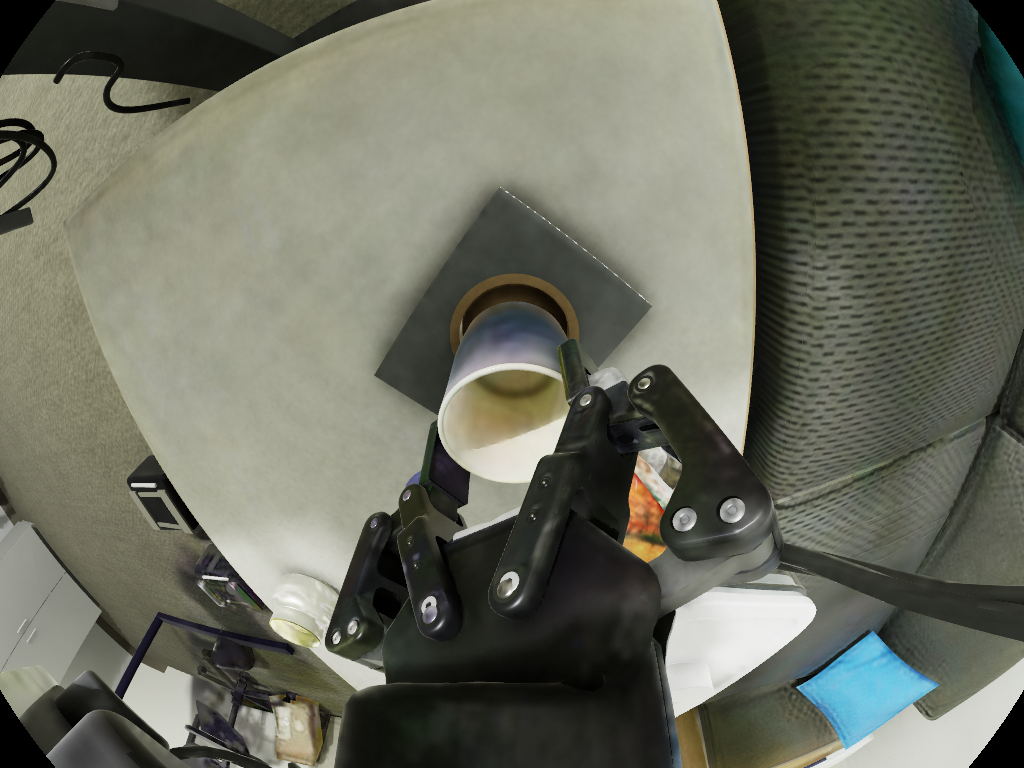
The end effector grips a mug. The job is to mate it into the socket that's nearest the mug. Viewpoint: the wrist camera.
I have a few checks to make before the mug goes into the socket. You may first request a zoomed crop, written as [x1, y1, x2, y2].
[390, 200, 670, 480]
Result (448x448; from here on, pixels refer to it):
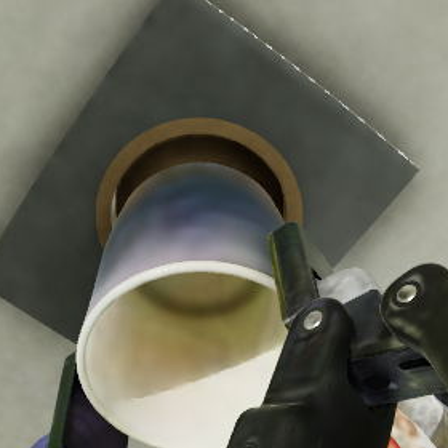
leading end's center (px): (199, 236)
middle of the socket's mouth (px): (199, 220)
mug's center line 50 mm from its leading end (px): (200, 329)
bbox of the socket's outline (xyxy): [111, 134, 287, 298]
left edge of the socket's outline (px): (111, 218)
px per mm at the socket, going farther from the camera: 2.7
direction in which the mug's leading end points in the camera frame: [0.00, -0.57, 0.82]
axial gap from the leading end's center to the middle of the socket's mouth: 14 mm
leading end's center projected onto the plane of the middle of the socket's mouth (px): (200, 221)
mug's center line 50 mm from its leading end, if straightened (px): (197, 309)
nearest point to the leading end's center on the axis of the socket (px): (198, 235)

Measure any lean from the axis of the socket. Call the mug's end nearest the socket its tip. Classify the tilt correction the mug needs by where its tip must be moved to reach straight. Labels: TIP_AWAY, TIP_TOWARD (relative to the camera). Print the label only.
TIP_AWAY

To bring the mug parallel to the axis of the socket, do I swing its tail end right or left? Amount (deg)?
left, 1 degree
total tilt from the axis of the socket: 7 degrees
